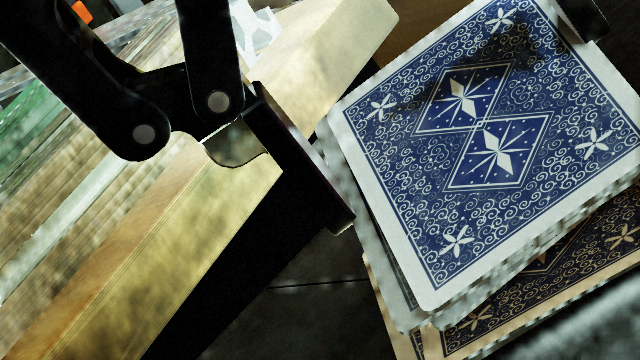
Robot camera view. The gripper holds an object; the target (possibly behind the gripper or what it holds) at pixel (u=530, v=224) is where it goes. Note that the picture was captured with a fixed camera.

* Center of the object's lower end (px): [475, 148]
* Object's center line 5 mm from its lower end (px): [464, 135]
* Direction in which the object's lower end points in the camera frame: [0.56, 0.62, 0.55]
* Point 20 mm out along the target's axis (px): [488, 156]

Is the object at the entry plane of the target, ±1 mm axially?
No
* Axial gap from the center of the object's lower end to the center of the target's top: 21.7 mm
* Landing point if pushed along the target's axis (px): [521, 222]

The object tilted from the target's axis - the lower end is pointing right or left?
Right

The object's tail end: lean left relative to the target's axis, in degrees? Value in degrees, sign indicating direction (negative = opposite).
5

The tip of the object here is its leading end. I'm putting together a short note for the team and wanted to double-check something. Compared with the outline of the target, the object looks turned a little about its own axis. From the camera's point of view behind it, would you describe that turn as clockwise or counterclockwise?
Counterclockwise

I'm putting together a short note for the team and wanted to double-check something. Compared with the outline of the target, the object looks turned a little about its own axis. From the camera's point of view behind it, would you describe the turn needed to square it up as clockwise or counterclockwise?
Clockwise

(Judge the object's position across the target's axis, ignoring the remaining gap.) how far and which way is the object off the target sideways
1.5 mm left

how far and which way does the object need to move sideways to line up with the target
1.5 mm right

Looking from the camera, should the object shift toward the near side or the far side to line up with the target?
Near side

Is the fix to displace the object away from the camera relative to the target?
No

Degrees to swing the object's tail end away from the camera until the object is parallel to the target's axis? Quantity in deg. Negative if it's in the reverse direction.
17

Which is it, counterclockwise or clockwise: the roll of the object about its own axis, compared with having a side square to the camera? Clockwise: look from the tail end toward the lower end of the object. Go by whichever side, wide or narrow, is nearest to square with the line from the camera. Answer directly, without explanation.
Clockwise
